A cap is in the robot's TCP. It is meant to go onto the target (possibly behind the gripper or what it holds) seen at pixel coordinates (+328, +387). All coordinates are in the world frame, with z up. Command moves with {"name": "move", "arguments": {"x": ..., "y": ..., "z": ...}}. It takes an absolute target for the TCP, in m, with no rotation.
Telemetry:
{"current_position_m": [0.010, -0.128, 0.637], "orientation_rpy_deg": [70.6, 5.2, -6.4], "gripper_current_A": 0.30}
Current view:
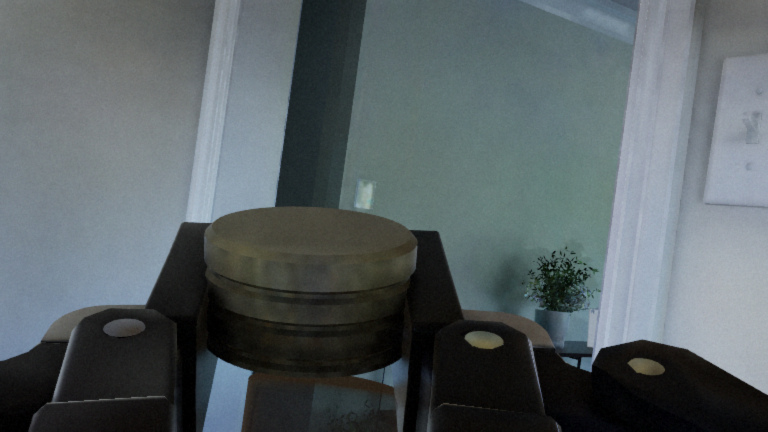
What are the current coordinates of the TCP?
[0.010, -0.128, 0.637]
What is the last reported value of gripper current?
0.30 A
